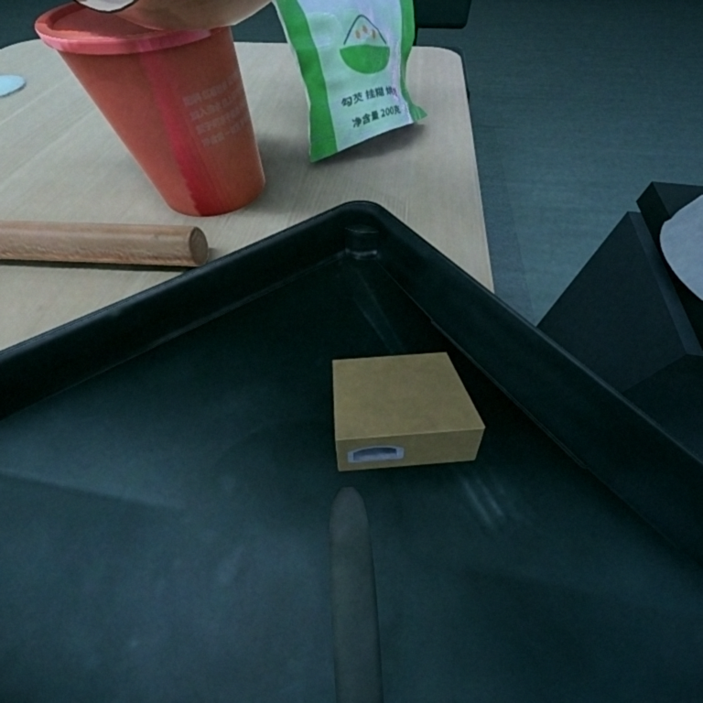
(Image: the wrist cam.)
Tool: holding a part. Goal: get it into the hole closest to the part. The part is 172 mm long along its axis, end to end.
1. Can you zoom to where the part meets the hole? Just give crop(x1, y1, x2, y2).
crop(200, 390, 490, 680)
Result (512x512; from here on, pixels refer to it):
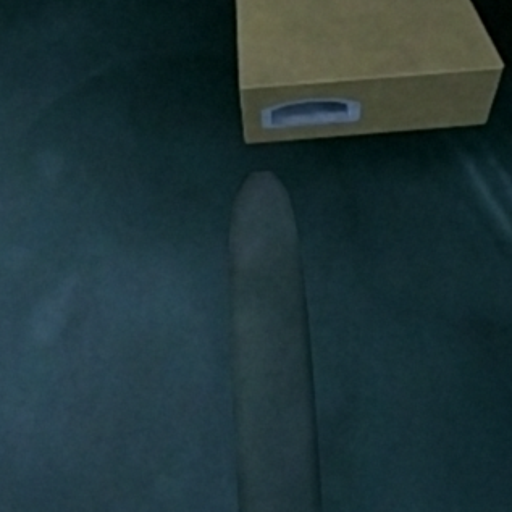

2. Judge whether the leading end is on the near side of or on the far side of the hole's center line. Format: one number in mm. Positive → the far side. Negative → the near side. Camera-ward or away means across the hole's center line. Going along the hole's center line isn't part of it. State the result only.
1.7

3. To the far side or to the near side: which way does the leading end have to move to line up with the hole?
Near side

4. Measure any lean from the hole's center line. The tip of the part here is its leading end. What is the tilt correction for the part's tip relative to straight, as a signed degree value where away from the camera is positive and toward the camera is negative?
-10°

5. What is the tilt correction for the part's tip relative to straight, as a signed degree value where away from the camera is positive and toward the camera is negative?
-10°
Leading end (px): (259, 175)
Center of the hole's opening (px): (311, 112)
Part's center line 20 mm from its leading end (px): (266, 292)
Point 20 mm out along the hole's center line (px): (327, 219)
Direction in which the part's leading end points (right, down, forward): [-0.06, -0.43, 0.90]
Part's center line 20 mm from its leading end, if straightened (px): (267, 305)
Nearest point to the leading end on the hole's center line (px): (318, 163)
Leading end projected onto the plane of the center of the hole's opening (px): (256, 123)
